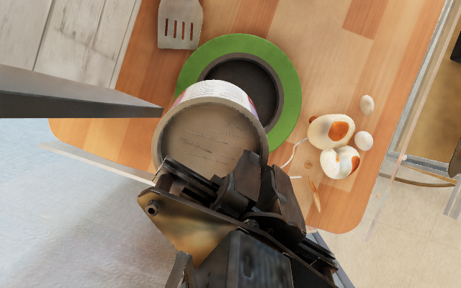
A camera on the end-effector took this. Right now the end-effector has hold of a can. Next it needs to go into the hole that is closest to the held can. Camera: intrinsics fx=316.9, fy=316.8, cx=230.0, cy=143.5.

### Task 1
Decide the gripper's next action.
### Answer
Tilt the can's rear end 16° up in the image, pivoting on its leading end. Move the can 20 mm right and 19 mm up in the image. Then push it straight in.

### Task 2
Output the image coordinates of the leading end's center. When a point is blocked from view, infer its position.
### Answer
[214, 123]

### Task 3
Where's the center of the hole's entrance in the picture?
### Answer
[239, 98]

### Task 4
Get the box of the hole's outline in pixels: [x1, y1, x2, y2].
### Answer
[198, 57, 279, 139]

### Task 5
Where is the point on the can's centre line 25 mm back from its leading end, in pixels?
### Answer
[212, 136]

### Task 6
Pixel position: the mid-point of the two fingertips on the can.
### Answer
[251, 172]

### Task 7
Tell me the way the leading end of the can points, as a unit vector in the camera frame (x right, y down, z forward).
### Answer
[-0.01, -0.37, 0.93]

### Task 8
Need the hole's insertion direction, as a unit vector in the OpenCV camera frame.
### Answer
[-0.04, -0.10, 0.99]

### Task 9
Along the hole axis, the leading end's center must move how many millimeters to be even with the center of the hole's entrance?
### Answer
Hard to tell when looking along the axis: roughly 21 to 48 mm. A side view would help.

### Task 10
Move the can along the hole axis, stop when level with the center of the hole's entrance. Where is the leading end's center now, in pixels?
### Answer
[214, 122]

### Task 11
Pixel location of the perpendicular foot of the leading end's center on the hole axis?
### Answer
[242, 96]
